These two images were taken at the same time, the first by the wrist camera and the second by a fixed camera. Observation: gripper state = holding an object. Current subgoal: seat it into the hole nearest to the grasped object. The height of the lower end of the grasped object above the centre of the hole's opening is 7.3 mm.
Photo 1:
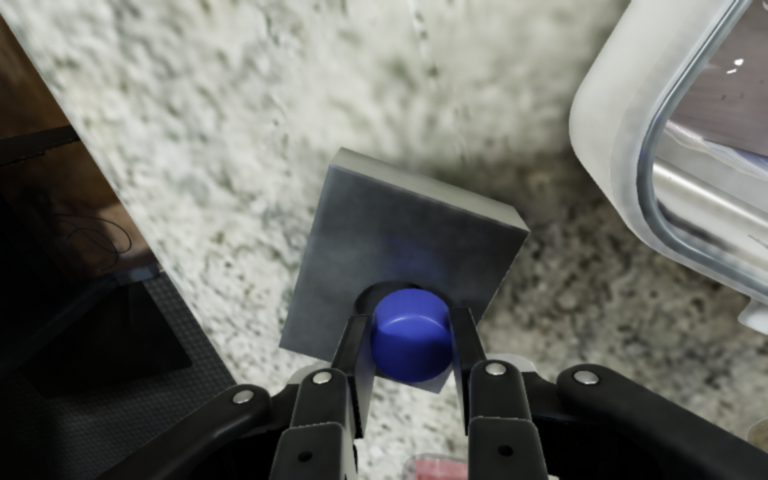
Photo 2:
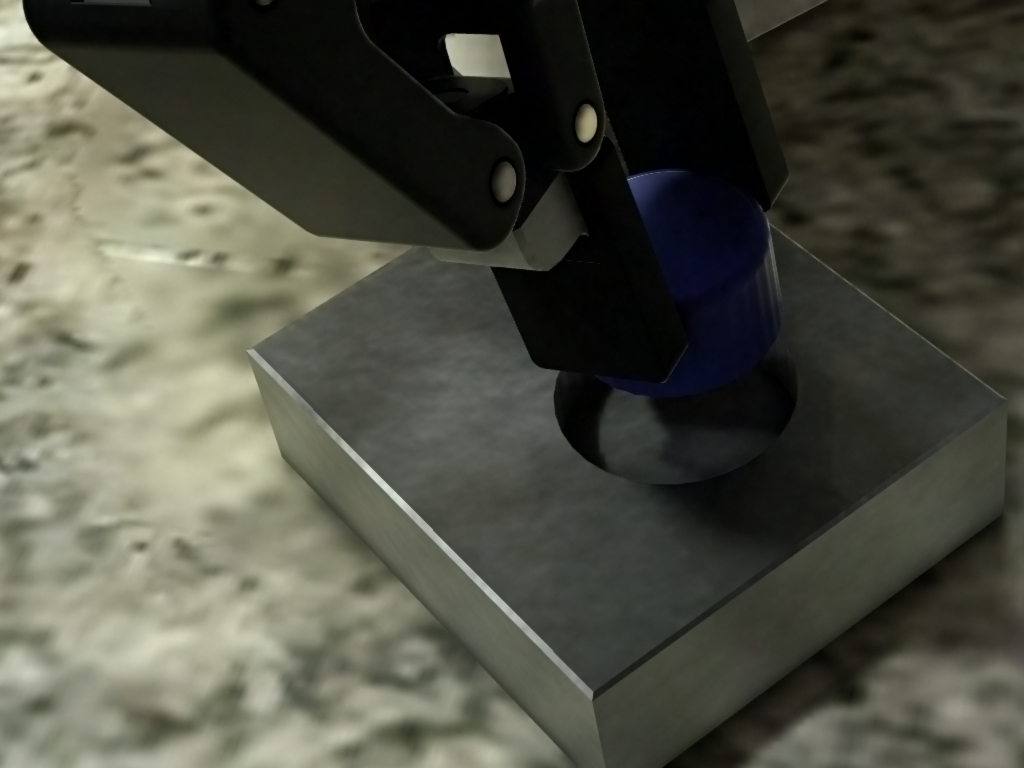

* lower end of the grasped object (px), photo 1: (411, 323)
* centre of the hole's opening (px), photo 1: (395, 317)
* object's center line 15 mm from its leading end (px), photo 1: (412, 348)
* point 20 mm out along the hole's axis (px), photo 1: (393, 351)
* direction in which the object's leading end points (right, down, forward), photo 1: [0.06, -0.40, 0.92]
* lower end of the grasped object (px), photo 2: (676, 318)
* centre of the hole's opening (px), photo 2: (675, 389)
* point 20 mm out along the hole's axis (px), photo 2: (662, 294)
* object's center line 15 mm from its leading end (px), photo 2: (663, 244)
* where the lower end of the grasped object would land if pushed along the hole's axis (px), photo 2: (680, 352)
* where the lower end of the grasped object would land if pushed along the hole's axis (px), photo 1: (411, 311)

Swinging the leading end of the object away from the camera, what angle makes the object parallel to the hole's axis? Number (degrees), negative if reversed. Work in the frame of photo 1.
-2

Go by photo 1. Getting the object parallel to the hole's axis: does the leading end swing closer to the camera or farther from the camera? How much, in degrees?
closer, 2°

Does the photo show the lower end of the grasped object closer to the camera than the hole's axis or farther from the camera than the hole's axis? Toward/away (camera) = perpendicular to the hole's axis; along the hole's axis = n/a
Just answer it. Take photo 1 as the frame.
closer

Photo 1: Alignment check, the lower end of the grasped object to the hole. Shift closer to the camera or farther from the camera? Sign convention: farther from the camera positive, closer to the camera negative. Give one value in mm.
3.0

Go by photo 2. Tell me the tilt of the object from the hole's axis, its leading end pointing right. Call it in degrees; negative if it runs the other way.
2
